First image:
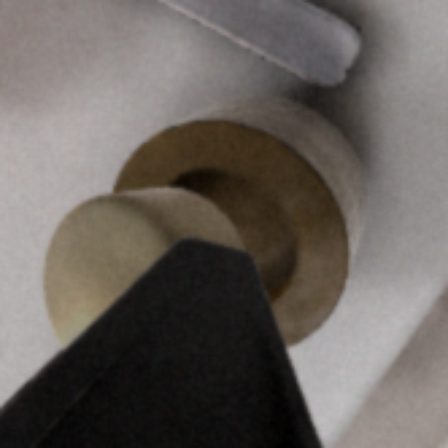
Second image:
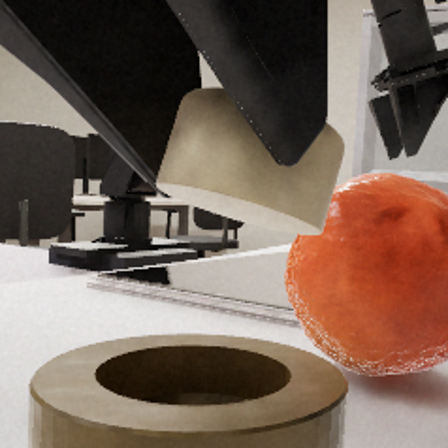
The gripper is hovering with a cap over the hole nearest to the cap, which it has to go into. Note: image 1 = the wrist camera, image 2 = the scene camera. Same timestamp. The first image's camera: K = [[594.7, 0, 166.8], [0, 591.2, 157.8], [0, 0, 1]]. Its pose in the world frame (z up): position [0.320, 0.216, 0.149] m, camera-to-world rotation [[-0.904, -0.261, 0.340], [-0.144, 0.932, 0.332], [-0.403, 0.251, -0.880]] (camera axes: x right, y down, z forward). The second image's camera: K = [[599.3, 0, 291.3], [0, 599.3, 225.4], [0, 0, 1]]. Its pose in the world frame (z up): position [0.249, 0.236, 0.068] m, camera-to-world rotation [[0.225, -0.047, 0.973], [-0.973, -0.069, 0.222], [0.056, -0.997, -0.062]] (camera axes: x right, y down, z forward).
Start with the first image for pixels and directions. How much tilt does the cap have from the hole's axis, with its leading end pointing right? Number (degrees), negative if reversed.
11
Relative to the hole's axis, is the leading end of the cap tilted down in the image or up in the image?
Down
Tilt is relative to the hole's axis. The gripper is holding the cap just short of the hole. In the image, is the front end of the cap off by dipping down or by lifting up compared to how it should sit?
down
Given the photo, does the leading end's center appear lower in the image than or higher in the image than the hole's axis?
Higher
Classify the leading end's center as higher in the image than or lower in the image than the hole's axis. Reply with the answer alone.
Higher
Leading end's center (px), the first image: (173, 273)
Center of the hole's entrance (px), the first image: (217, 243)
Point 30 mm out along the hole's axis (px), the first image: (161, 308)
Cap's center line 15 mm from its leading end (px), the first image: (117, 292)
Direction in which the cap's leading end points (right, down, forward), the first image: [0.57, -0.03, 0.82]
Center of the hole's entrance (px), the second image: (195, 370)
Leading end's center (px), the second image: (239, 211)
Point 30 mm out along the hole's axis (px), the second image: (203, 205)
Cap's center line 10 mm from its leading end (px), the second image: (255, 157)
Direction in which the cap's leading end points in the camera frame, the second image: [-0.27, 0.96, -0.12]
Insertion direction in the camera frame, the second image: [-0.06, 1.00, 0.06]
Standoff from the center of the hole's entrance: 29.5 mm
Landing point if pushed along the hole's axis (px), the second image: (230, 377)
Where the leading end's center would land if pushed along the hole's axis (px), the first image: (227, 216)
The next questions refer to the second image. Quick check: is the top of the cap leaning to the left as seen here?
No.
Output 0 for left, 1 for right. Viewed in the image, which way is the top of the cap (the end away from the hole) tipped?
1
